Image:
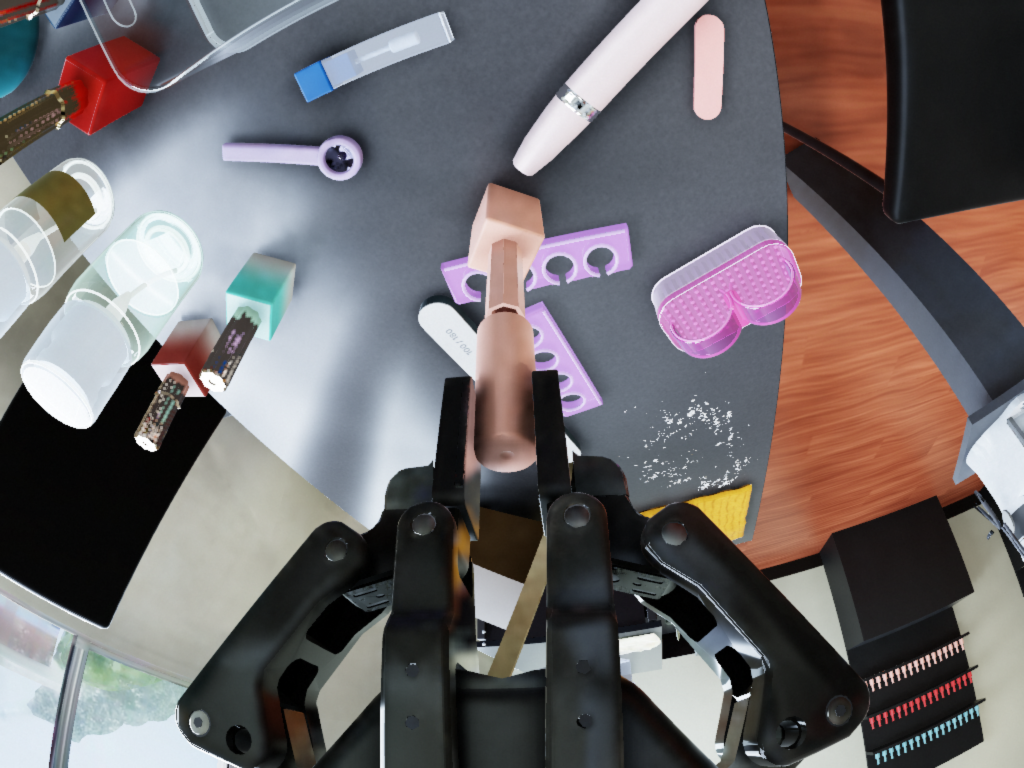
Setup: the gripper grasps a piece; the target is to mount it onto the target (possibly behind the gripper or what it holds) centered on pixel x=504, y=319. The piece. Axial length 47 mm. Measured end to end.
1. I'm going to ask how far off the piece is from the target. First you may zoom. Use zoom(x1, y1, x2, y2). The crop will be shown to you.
zoom(350, 300, 590, 540)
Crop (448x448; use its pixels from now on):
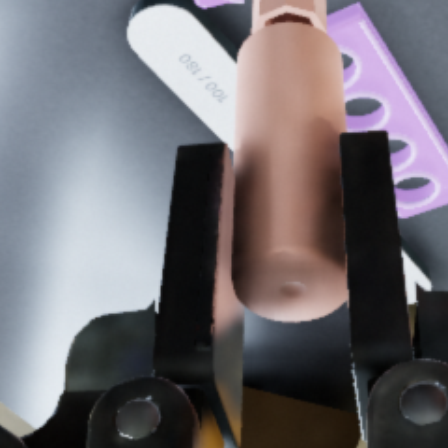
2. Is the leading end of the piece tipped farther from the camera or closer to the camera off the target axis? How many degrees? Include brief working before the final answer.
Leading end at [289, 64]
30 mm back along its center line: [291, 195]
If it were straight, that would be at [289, 198]
The difference has a component of 3.6 px closer to the camera
At about 4.43 px/mm, that's 3.6 / 4.43 = 0.8 mm
Its back end leans asin(0.8 / 30) = 2° that way, so its leading end points farther from the camera
Answer: Farther, 2°
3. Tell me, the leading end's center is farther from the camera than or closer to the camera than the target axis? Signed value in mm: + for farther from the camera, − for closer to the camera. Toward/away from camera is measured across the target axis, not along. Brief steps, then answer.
Leading end at [289, 64], target at [289, 35]
Gap along the axis ≈ 10.6 mm
Pushed straight on, it lands at [289, 25]
Its miss has a component of 10.2 px closer to the camera
Scale that way ≈ 4.31 px/mm
Offset = 10.2 / 4.31 = 2.4 mm
Answer: -2.4
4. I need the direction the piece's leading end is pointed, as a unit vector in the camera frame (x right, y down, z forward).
[-0.02, -0.71, 0.70]
